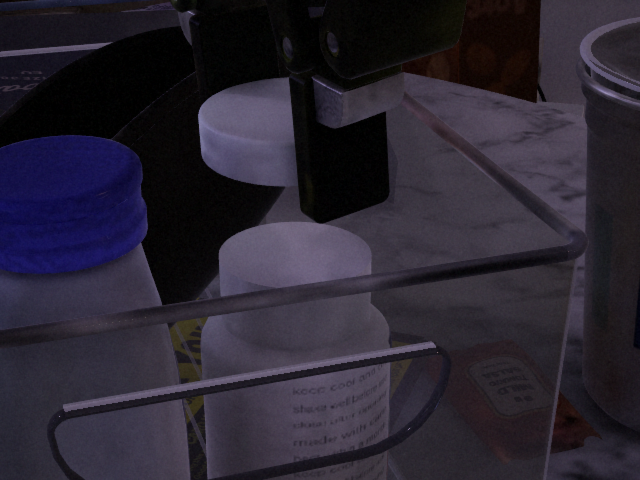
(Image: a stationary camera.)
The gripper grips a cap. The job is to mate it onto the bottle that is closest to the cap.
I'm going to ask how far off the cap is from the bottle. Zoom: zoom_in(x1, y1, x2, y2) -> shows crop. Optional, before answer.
zoom_in(130, 70, 440, 380)
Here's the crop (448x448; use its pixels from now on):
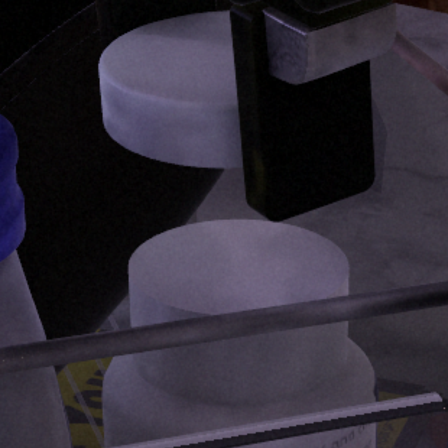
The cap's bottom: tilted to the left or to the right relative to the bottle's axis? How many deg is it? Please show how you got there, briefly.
Bottom at (235, 114)
10 mm back along its center line: (233, 61)
If it were straight, that would be at (235, 60)
The difference has a component of 1.5 px to the left
At about 5.74 px/mm, that's 1.5 / 5.74 = 0.3 mm
Its upper end leans asin(0.3 / 10) = 2° that way, so its bottom points to the right
=> 2 degrees right
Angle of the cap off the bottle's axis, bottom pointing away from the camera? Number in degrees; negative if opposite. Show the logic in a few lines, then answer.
If it were straight, the cap would be seen about 69° from end-on
It's seen about 67° from end-on
Its upper end leans 69 - 67 = 2° nearer to the camera, so its bottom points further from the camera
=> +2
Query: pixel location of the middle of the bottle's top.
(238, 264)
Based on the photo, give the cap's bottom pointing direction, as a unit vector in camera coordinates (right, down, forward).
[0.02, 0.89, 0.46]
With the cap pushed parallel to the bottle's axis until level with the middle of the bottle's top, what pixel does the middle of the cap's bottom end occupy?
(236, 264)
